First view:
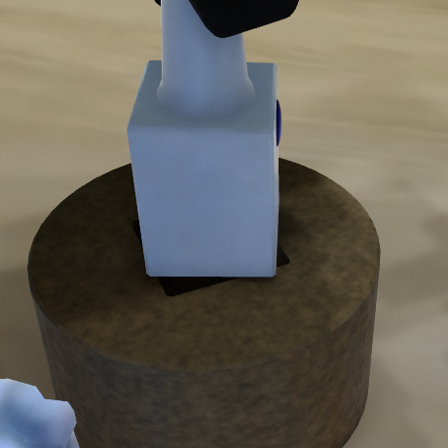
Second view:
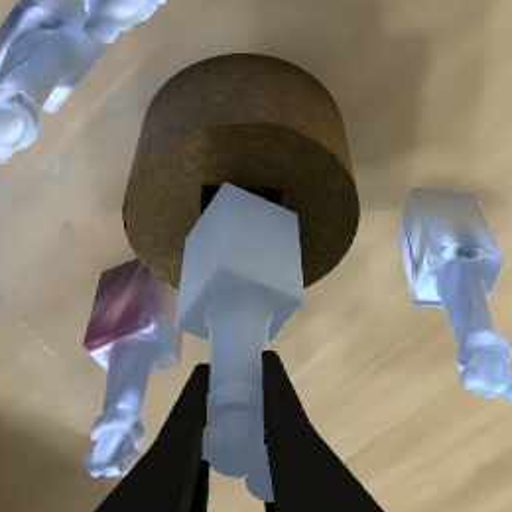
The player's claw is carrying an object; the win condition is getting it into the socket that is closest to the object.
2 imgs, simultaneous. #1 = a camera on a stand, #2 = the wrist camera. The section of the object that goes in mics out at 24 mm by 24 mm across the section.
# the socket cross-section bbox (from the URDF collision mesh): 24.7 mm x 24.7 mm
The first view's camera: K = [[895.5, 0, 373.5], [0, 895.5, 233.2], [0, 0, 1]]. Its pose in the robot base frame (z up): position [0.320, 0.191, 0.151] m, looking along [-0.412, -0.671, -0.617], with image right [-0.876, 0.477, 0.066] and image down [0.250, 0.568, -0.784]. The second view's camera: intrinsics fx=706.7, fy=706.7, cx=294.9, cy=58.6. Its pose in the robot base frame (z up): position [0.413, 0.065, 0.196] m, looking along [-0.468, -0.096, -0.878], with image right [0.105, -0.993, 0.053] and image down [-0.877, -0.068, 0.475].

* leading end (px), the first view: [216, 238]
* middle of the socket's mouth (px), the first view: [209, 242]
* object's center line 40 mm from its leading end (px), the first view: [203, 56]
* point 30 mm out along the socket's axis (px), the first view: [200, 110]
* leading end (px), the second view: [241, 225]
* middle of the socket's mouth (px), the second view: [242, 220]
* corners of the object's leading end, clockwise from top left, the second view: [224, 179], [298, 212], [256, 268], [184, 238]
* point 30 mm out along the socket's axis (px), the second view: [240, 301]
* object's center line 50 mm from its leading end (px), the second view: [237, 374]
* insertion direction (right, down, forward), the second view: [-0.05, -0.47, 0.88]
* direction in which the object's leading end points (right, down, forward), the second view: [-0.05, -0.46, 0.89]
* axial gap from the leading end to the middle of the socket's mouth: 0.5 mm
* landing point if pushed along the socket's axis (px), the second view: [241, 224]
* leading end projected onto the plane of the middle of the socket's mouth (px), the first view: [216, 240]
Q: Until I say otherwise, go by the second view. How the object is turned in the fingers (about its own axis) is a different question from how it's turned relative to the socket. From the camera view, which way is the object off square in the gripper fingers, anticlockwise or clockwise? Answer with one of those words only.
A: clockwise
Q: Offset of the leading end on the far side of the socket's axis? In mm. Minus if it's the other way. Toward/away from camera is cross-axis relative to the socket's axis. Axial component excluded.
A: 1.5
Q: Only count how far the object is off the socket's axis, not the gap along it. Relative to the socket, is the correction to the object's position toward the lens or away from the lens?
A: Toward the lens
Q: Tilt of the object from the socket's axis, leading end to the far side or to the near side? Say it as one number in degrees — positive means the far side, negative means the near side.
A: 0.8
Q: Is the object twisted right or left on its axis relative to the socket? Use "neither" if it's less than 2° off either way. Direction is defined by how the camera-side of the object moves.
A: right
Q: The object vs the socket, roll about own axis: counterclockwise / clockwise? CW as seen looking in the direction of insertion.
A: clockwise
